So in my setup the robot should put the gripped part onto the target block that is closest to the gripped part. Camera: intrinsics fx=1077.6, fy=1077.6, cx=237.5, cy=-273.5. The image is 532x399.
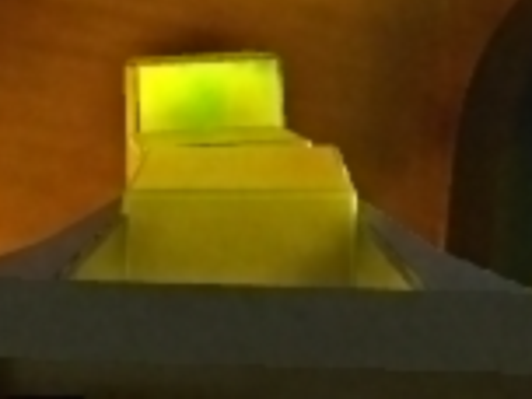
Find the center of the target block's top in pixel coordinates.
(230, 244)
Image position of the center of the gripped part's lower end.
(242, 245)
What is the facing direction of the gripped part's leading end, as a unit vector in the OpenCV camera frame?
[0.01, 0.19, 0.98]
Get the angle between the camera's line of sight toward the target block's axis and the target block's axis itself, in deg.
13
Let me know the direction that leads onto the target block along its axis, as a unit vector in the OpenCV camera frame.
[-0.16, 0.27, 0.95]
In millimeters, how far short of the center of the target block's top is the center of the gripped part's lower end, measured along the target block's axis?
Unclear when looking along the axis: roughly 0 to 19 mm. A side view would help.
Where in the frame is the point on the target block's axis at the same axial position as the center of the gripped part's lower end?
(245, 262)
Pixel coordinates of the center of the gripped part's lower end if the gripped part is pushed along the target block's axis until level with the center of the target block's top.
(228, 228)
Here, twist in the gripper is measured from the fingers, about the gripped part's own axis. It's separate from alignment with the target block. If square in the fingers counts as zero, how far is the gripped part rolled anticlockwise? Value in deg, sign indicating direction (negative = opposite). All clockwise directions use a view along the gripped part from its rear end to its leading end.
1
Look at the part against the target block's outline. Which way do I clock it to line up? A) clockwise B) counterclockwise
B
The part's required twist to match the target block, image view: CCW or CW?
CCW
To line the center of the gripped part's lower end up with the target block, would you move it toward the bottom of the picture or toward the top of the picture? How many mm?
2.3 mm down
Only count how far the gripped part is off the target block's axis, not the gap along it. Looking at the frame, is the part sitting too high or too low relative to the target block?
Too high
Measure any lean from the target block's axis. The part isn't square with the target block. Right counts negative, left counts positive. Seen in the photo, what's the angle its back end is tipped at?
10°
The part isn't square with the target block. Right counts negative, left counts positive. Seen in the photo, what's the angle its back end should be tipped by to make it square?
-10°
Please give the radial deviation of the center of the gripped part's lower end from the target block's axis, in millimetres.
2.3
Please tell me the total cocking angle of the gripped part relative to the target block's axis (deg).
11
